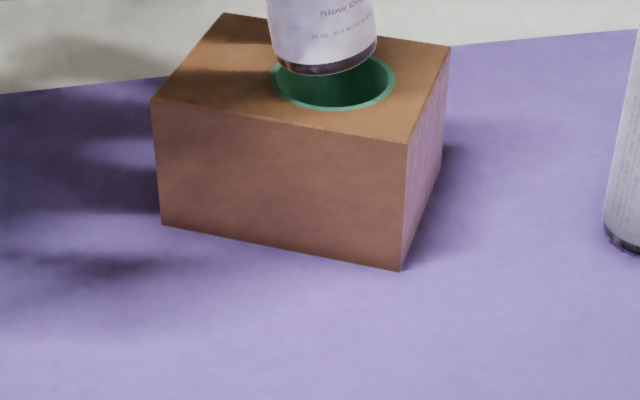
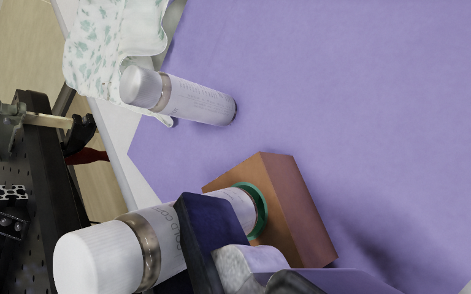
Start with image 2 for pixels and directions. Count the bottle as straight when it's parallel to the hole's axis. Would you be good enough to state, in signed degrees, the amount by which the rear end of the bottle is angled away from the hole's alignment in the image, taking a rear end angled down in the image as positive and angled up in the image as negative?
+7°

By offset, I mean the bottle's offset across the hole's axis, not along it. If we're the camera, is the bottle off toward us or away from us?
toward us

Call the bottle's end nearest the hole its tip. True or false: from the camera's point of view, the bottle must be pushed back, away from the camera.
True

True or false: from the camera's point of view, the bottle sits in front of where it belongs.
True

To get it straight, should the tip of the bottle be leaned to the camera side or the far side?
Lean it 5° to the camera side.

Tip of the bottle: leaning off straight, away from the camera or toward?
Away

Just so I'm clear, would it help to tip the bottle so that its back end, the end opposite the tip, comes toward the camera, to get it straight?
No
